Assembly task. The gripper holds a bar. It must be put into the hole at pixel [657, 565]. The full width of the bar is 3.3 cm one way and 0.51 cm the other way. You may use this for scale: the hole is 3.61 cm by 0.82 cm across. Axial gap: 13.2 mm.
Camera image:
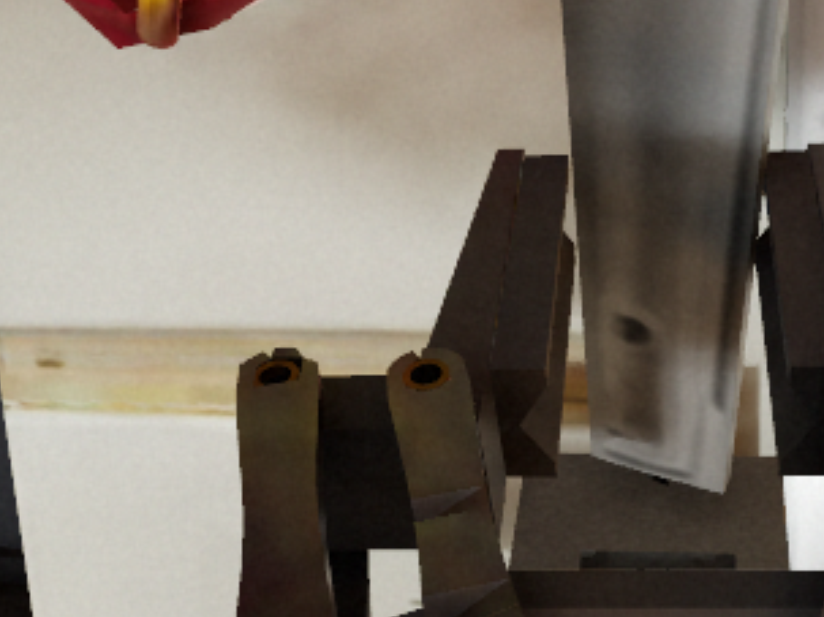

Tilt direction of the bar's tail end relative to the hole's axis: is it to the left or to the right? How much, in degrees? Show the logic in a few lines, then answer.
Leading end at [659, 467]
50 mm back along its center line: [662, 321]
If it were straight, that would be at [658, 294]
The difference has a component of 3.6 px to the right
At about 5.03 px/mm, that's 3.6 / 5.03 = 0.7 mm
Its tail end leans asin(0.7 / 50) = 1° that way, so its leading end points to the left
So: Right, 1 deg

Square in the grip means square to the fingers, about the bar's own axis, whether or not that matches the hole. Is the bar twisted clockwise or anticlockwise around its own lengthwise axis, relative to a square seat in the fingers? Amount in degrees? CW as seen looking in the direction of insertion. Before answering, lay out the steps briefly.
Across its leading end, its midline runs from [593, 448] to [726, 486]
Square in the fingers, that would run from [589, 466] to [729, 467]
So it's rolled about 19° clockwise
So: Clockwise, 19 deg

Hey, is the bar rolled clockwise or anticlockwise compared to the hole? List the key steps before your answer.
Across its leading end, its midline runs from [593, 448] to [726, 486]
Matched to the hole, that would run from [589, 465] to [729, 469]
So it's rolled about 17° clockwise
So: Clockwise

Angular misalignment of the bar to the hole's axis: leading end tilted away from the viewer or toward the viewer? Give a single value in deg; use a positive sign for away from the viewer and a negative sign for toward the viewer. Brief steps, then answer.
If it were straight, the bar would be seen about 44° from end-on
It's seen about 35° from end-on
Its tail end leans 44 - 35 = 9° toward the viewer, so its leading end points away from the viewer
So: +9

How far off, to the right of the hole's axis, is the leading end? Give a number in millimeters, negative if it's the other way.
+0.5

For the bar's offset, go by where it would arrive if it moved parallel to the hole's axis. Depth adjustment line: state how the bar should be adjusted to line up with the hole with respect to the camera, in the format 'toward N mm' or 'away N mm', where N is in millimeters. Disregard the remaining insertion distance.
toward 18.9 mm

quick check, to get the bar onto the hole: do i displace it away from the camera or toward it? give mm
toward the camera, 18.9 mm

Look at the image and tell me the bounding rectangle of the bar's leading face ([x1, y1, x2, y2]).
[589, 440, 729, 495]

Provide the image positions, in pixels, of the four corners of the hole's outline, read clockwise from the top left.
[581, 550], [735, 553], [736, 581], [578, 577]

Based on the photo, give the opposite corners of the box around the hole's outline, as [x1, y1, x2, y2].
[578, 550, 736, 581]

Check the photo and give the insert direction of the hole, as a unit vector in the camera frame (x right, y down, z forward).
[0.04, 0.70, 0.72]

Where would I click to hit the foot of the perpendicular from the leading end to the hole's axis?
[657, 528]

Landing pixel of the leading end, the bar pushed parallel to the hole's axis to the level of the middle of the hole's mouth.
[659, 504]
